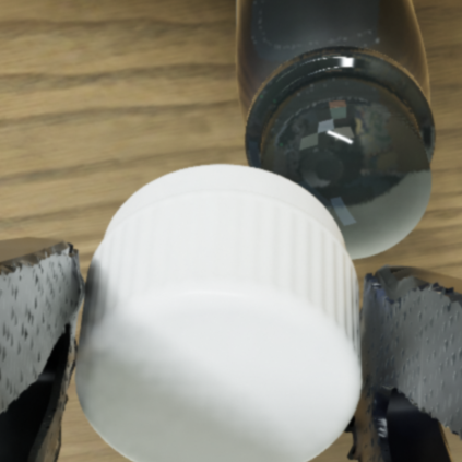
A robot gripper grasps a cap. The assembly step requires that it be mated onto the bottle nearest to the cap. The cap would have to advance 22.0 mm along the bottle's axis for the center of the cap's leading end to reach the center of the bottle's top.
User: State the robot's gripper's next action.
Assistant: Swing the cap's back end 8° toward the viewer, pivoting on its leading end. Move the cap 15.6 mm to the right and 1.3 mm away from the viewer. Then slide it straight on.

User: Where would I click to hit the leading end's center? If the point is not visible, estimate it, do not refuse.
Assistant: x=225, y=263

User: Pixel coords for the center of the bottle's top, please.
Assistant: x=345, y=187

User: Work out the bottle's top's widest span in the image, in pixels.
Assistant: 173 px

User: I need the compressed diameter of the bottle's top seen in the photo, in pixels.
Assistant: 152 px

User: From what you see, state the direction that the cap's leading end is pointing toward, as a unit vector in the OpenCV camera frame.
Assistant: [-0.03, -0.60, 0.80]

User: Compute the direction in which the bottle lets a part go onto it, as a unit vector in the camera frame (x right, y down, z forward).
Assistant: [-0.01, -0.48, 0.88]

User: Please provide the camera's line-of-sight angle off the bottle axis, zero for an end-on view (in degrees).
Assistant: 27°

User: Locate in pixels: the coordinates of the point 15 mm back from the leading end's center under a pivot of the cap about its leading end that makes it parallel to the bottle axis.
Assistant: x=217, y=338

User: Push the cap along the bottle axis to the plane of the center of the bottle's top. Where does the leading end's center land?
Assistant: x=233, y=180
